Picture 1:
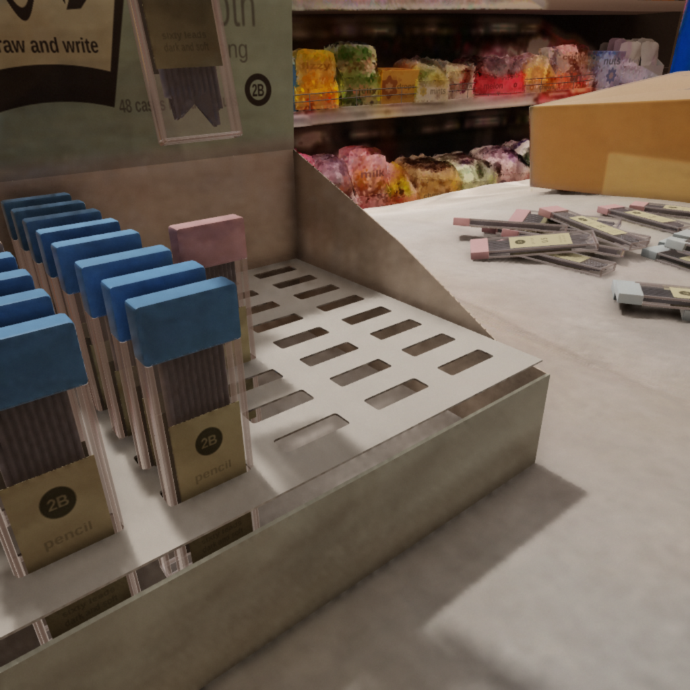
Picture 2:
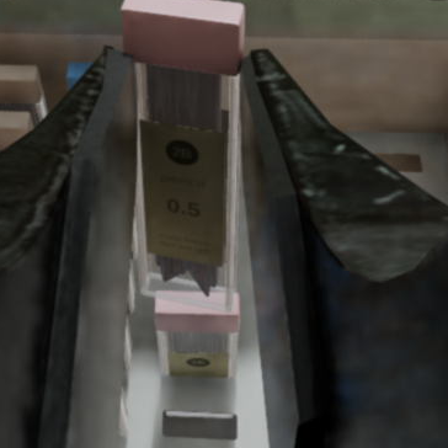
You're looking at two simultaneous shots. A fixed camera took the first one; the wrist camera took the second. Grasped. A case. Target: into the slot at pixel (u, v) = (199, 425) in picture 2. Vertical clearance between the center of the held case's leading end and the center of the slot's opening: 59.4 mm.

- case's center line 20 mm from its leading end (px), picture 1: (181, 40)
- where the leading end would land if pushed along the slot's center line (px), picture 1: (229, 374)
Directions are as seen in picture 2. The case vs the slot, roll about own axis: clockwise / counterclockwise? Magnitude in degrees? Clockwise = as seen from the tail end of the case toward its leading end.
clockwise, 10°
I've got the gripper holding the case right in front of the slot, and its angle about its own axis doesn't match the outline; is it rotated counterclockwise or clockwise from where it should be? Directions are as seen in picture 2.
It's rotated 10° clockwise from where it should be.
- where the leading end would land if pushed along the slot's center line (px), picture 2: (192, 390)
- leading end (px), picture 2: (188, 293)
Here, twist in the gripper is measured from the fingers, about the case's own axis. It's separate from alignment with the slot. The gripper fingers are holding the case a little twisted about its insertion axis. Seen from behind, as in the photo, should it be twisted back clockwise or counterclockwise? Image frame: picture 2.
Counterclockwise
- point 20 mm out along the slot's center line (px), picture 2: (198, 398)
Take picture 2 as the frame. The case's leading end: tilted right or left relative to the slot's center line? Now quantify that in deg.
left, 1°
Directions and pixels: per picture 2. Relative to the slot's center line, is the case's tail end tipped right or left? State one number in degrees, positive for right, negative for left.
1
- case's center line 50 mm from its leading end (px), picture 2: (184, 114)
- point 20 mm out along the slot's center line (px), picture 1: (242, 312)
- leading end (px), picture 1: (201, 140)
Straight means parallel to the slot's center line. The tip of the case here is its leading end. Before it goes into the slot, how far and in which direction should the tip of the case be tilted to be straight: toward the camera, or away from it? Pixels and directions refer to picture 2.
12° away from the camera
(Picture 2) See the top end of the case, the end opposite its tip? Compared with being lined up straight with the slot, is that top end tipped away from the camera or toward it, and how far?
Away from the camera, 12 degrees.
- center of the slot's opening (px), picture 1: (249, 383)
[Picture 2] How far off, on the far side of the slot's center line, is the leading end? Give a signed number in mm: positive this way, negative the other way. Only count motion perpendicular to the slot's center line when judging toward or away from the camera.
7.7
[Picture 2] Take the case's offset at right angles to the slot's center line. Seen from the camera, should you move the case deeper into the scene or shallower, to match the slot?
Shallower
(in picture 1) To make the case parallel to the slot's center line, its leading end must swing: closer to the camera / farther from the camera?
farther
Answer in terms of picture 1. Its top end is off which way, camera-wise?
Away from the camera.
